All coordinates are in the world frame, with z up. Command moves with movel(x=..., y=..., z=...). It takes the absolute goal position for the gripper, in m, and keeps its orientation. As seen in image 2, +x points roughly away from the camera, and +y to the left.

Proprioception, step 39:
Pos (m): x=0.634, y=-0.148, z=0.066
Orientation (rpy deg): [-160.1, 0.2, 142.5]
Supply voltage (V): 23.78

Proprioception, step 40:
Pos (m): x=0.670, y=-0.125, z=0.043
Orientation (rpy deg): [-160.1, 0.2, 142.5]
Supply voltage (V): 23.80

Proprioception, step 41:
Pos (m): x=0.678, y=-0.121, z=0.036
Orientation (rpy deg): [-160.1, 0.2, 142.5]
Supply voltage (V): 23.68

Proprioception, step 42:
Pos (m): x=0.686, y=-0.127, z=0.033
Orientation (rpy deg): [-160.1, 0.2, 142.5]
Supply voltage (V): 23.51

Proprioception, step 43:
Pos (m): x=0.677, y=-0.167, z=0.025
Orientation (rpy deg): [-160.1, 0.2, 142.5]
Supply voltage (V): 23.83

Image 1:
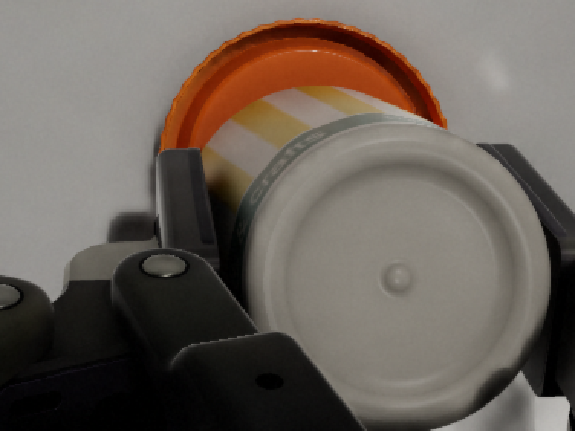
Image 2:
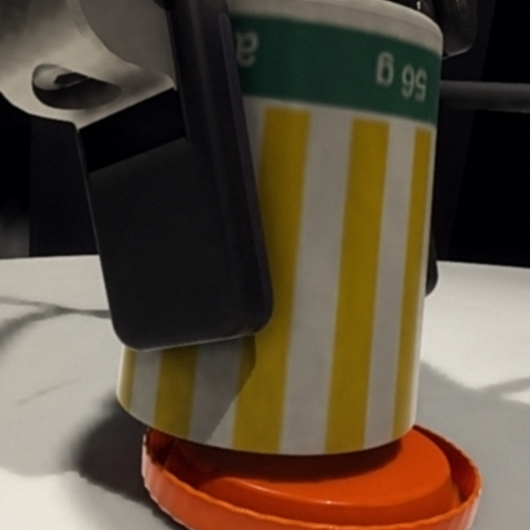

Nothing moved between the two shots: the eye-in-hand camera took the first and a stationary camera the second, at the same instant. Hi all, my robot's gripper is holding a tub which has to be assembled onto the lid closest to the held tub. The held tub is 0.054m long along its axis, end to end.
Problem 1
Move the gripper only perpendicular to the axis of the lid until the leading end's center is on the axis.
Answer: movel(x=0.672, y=-0.175, z=0.025)
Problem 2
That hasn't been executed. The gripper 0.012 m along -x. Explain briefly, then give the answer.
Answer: Now at x=0.677, y=-0.167, z=0.025
Move by x=-0.012, y=0.000, z=0.000
x: 0.677 - 0.012 = 0.665
y: -0.167 + 0.000 = -0.167
z: 0.025 + 0.000 = 0.025
Final answer: movel(x=0.665, y=-0.167, z=0.025)
